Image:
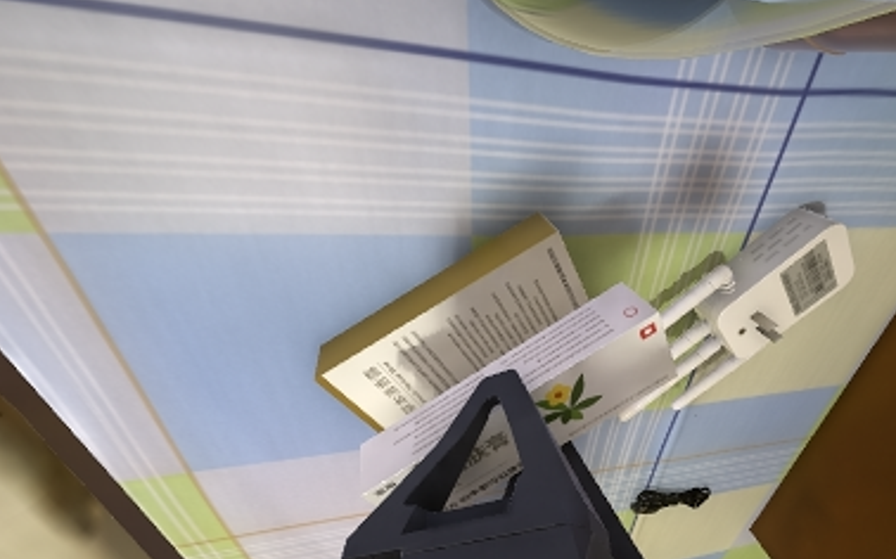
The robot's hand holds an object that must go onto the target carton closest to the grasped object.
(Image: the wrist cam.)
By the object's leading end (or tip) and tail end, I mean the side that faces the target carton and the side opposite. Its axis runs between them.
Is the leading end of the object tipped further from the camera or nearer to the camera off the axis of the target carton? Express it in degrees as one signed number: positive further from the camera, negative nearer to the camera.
1
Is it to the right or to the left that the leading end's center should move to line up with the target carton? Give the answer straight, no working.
Left
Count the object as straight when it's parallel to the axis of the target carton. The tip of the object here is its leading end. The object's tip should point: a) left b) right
b
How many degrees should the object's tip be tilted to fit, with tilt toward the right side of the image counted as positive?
3°
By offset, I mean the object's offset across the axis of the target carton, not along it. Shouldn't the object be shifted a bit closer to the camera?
No
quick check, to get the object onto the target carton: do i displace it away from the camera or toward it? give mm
away from the camera, 6.7 mm
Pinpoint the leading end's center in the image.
(507, 391)
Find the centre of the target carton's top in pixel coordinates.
(463, 349)
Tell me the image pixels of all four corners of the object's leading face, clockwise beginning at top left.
(359, 444), (621, 280), (642, 342), (411, 484)
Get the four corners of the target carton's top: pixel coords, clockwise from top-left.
(312, 380), (559, 230), (598, 321), (388, 442)
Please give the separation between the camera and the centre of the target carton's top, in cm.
22.2 cm
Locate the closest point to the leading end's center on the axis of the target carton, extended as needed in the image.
(481, 411)
